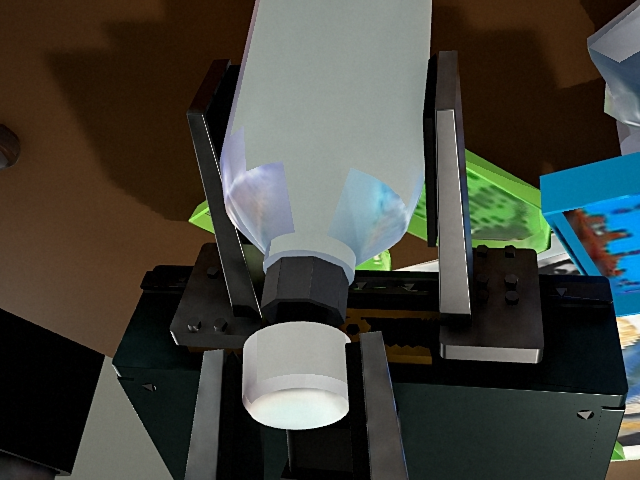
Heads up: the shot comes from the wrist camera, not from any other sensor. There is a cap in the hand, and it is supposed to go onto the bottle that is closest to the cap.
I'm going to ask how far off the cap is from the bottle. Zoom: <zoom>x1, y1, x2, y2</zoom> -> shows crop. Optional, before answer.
<zoom>240, 280, 410, 450</zoom>
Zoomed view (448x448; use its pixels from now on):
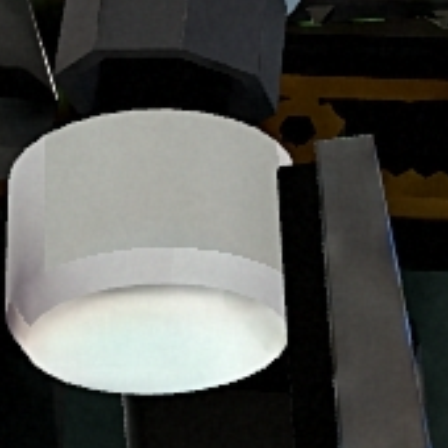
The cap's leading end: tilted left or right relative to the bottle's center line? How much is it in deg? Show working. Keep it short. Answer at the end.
Leading end at [152, 183]
10 mm back along its center line: [155, 304]
If it were straight, that would be at [134, 309]
The difference has a component of 19.9 px right
At about 13.57 px/mm, that's 19.9 / 13.57 = 1.5 mm
Its tail end leans asin(1.5 / 10) = 9° that way, so its leading end points left
Answer: 9 deg left
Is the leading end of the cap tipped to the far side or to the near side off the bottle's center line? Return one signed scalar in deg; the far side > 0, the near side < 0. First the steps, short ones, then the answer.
If it were straight, the cap would be seen about 69° from end-on
It's seen about 61° from end-on
Its tail end leans 69 - 61 = 8° to the near side, so its leading end points to the far side
Answer: 8
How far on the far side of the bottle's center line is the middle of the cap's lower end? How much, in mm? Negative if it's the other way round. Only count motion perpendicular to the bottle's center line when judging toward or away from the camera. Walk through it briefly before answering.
Leading end at [152, 183], bottle at [164, 95]
Gap along the axis ≈ 5.2 mm
Pushed straight on, it lands at [161, 120]
Its miss has a component of 25.2 px to the far side
Scale that way ≈ 5.25 px/mm
Offset = 25.2 / 5.25 = 4.8 mm
Answer: 4.8
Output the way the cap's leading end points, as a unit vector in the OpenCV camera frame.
[-0.04, -0.79, 0.61]
